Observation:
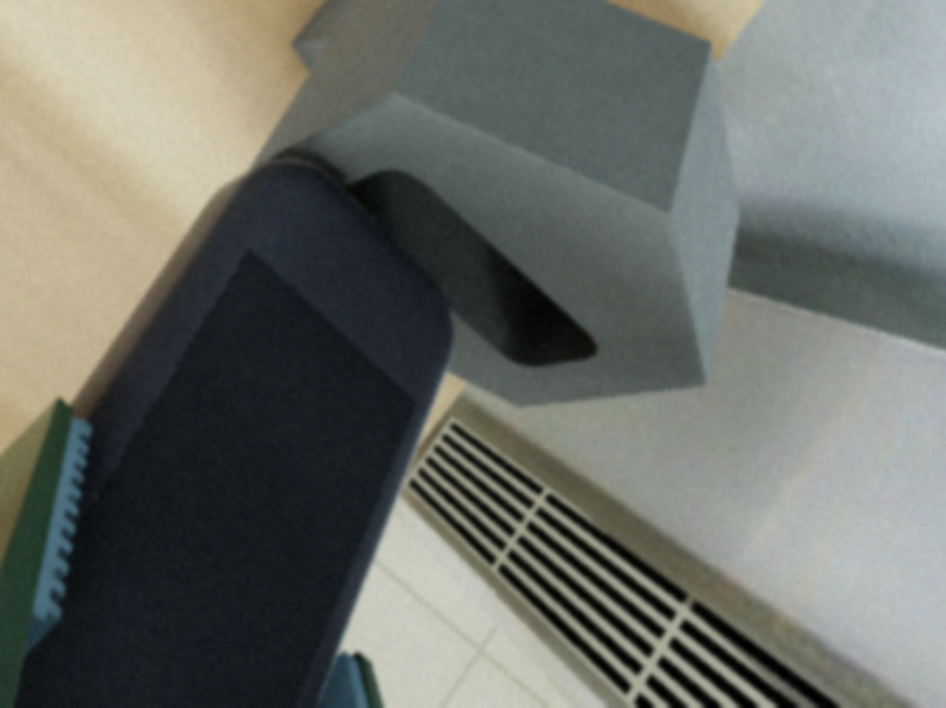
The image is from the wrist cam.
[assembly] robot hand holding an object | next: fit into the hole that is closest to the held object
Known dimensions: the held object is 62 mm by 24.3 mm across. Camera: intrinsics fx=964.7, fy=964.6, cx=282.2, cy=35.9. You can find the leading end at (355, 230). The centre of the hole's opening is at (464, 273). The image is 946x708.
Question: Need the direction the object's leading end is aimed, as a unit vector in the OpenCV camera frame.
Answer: [0.44, -0.61, 0.67]
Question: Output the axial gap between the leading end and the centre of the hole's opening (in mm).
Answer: 3.6 mm
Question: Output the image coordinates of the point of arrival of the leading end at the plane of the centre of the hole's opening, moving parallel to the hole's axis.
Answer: (361, 218)
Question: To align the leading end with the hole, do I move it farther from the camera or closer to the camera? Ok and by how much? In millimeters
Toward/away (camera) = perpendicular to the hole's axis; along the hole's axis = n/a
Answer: Farther, 1.8 mm
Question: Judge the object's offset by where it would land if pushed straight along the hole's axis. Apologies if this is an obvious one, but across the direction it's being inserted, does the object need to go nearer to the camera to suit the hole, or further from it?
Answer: further
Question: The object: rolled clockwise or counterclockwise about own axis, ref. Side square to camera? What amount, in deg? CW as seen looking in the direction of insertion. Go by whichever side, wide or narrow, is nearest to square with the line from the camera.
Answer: Clockwise, 25°
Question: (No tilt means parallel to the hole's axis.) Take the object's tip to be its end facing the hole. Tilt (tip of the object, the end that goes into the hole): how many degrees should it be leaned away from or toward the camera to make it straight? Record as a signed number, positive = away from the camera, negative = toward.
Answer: -3°
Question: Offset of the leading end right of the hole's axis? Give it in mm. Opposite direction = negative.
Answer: -26.1
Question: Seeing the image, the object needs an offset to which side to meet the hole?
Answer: The right
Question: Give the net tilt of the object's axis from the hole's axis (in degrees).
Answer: 3°
